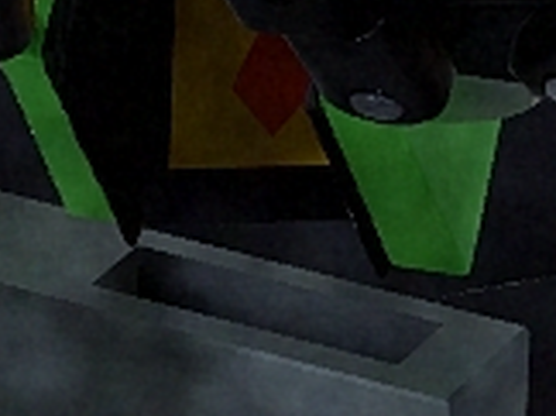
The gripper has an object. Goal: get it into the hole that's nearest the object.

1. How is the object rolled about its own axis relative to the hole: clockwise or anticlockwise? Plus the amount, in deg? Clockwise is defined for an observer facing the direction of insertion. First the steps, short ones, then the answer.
Across its leading end, its midline runs from (124, 209) to (401, 202)
Matched to the hole, that would run from (139, 173) to (388, 238)
So it's rolled about 35° anticlockwise
Answer: anticlockwise, 35°

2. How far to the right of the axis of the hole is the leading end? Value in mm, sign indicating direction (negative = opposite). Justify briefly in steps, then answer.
Leading end at (263, 205), hole at (266, 304)
Gap along the axis ≈ 10.3 mm
Pushed straight in, it lands at (260, 304)
Its miss has a component of 6.2 px to the left
Scale that way ≈ 10.71 px/mm
Offset = 6.2 / 10.71 = 0.6 mm
Answer: -0.6

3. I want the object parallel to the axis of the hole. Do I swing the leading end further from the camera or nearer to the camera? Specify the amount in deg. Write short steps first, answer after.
If it were straight, the object would be seen about 63° from end-on
It's seen about 64° from end-on
Its rear end leans 64 - 63 = 1° further from the camera, so its leading end points nearer to the camera
Answer: further, 1°

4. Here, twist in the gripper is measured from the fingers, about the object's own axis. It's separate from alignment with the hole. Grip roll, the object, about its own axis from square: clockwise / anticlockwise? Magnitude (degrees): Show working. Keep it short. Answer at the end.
Across its leading end, its midline runs from (124, 209) to (401, 202)
Square in the fingers, that would run from (128, 185) to (398, 226)
So it's rolled about 23° anticlockwise
Answer: anticlockwise, 23°

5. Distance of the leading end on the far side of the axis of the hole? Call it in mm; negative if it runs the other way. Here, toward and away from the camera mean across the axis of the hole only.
-0.1

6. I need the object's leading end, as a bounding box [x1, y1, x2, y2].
[118, 183, 407, 228]

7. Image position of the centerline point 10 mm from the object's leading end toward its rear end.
(267, 108)

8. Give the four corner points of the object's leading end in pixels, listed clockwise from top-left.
(118, 190), (395, 183), (407, 221), (129, 228)

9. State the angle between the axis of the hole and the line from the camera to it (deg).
63°

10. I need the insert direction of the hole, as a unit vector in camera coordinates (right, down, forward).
[-0.02, 0.87, 0.49]

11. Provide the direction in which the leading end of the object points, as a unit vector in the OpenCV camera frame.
[-0.03, 0.87, 0.48]

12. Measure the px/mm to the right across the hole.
10.7

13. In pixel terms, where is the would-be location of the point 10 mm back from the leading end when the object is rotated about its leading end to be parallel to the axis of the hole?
(265, 108)
